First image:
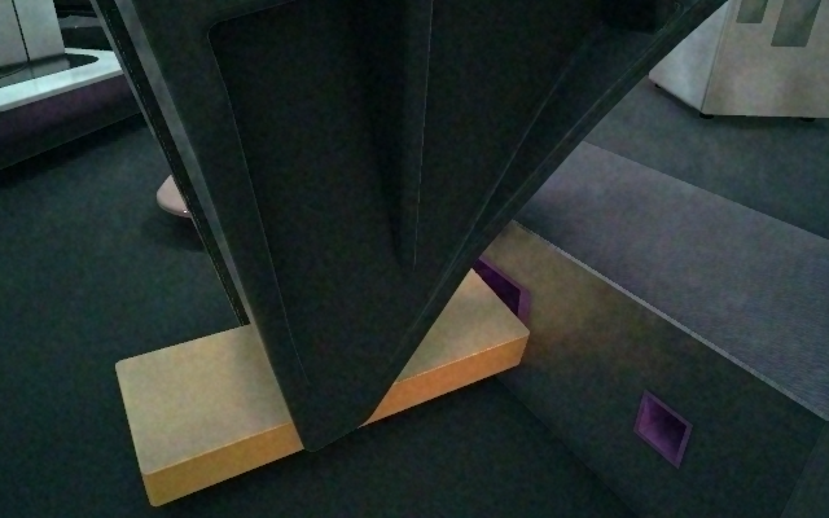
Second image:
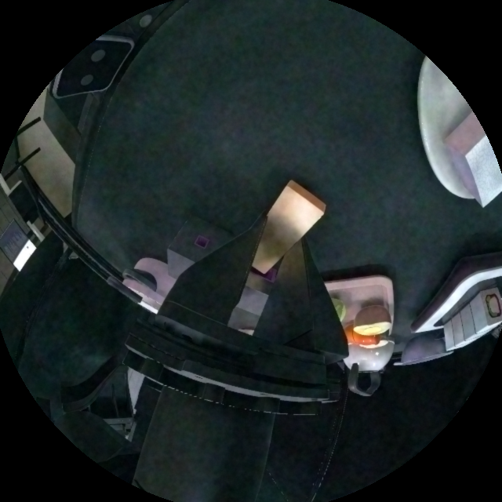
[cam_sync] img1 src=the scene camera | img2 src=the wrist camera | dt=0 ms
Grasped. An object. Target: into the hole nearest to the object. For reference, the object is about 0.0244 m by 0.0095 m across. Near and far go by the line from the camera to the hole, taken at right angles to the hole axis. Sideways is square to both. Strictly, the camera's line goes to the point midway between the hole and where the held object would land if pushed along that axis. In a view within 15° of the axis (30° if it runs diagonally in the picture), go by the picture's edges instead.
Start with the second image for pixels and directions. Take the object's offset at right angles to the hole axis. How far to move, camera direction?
1 mm toward the camera.
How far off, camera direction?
1 mm too far from the camera.
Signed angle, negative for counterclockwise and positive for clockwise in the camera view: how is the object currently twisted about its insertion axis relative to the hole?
11°
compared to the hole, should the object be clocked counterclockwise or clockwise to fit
counterclockwise
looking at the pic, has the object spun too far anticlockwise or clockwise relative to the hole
clockwise
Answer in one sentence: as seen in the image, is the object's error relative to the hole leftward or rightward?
Its error is leftward.
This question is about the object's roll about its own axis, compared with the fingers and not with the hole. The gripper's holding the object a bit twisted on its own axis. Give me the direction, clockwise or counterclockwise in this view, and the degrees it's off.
Clockwise, 11°
